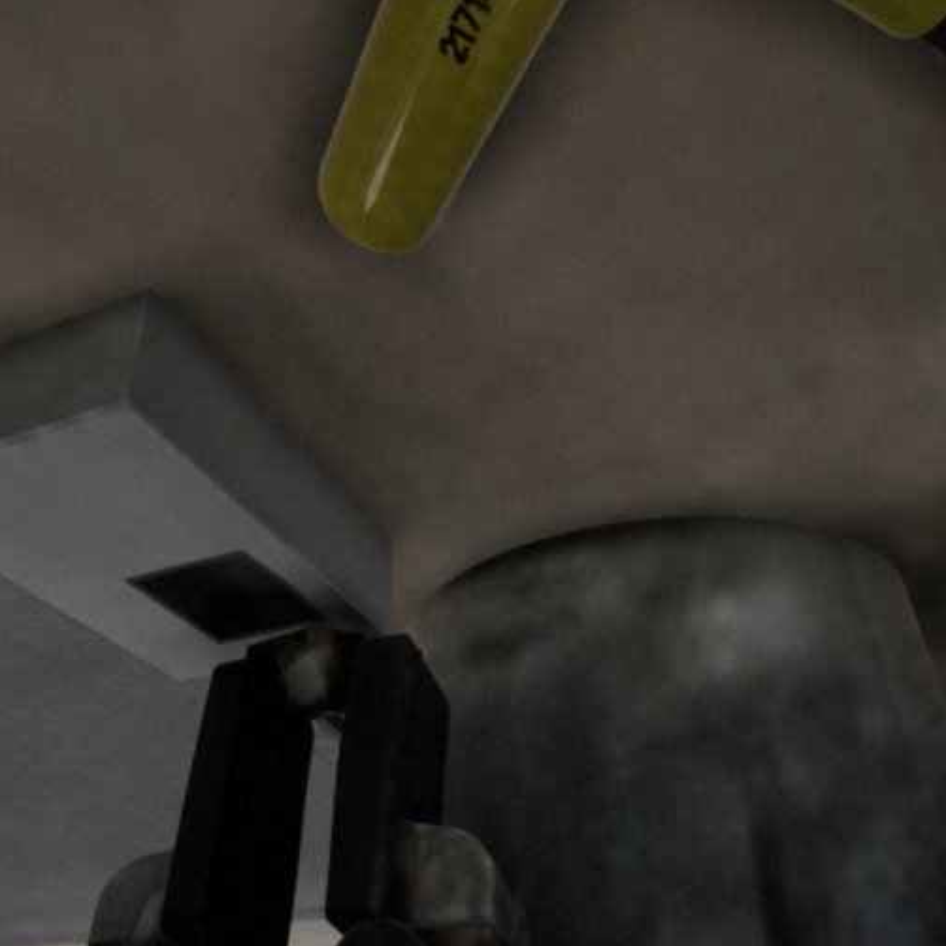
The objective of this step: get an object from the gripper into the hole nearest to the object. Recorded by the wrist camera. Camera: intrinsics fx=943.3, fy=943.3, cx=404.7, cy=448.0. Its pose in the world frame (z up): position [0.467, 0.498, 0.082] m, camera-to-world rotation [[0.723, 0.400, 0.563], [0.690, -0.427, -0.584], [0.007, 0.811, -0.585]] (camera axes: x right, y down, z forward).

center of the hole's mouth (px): (232, 600)
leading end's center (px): (336, 647)
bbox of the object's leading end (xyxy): [244, 621, 427, 669]
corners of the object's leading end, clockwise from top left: (244, 645), (318, 621), (427, 649), (352, 669)
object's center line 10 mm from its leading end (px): (334, 716)
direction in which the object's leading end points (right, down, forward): [0.01, -0.89, 0.45]
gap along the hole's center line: 5.9 mm
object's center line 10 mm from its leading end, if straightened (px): (334, 713)
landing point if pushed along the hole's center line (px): (338, 611)
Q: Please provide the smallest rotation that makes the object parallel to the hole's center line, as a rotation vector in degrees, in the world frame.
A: [-7, -6, 0]
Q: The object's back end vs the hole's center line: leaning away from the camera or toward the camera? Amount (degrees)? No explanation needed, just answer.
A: away, 9°
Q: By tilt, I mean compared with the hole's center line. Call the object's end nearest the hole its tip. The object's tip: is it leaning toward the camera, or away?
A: toward
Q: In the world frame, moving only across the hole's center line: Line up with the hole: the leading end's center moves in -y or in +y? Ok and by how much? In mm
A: -y, 7.9 mm
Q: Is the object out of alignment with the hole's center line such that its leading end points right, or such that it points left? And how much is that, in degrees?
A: 0°
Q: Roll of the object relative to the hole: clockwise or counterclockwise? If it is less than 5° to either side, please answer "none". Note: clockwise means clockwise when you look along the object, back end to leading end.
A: counterclockwise
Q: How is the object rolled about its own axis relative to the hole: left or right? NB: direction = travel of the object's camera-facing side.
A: left
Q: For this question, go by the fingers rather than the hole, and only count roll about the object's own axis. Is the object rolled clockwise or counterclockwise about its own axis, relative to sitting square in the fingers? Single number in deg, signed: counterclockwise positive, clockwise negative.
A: 27
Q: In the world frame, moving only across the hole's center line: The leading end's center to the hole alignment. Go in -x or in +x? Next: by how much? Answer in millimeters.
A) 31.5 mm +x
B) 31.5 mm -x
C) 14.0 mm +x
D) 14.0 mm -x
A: D
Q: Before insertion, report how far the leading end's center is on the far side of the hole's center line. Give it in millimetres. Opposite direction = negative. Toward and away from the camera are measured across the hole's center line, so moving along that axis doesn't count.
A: 1.8
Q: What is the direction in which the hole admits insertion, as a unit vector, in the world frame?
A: [0.00, 0.00, -1.00]
